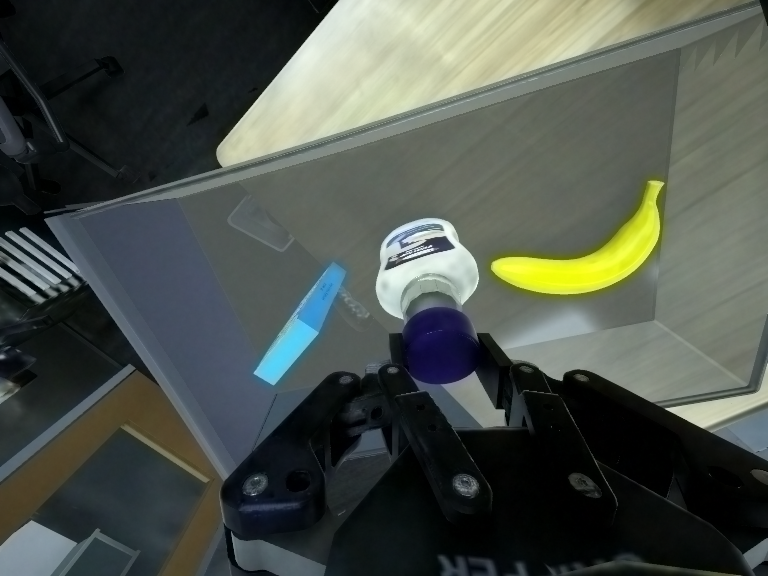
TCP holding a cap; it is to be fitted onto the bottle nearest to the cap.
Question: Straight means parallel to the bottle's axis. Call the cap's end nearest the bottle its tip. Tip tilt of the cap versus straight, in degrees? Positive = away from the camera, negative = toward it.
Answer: -11°

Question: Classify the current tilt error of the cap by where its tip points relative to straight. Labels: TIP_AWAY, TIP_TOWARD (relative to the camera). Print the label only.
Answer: TIP_TOWARD
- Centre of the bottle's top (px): (432, 316)
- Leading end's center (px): (436, 335)
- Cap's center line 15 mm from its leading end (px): (441, 356)
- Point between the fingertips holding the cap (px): (437, 348)
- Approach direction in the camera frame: [0.04, -0.42, 0.91]
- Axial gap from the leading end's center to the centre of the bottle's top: 18 mm
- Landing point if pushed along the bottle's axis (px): (433, 319)
